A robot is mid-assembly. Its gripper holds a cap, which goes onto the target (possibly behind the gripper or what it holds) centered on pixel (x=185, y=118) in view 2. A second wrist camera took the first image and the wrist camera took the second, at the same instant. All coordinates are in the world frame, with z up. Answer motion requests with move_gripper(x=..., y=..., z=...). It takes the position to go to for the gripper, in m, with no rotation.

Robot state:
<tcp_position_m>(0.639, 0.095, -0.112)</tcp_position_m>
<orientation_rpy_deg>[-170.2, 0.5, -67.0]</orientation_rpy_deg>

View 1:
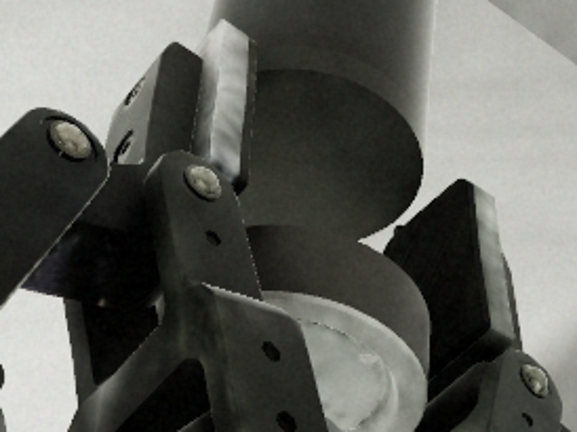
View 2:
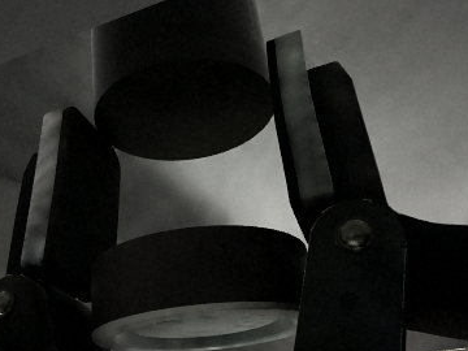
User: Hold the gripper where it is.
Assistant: move_gripper(x=0.639, y=0.095, z=-0.112)
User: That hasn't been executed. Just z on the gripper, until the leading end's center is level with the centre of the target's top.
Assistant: move_gripper(x=0.639, y=0.095, z=-0.147)
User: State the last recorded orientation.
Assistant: [-170.2, 0.5, -67.0]
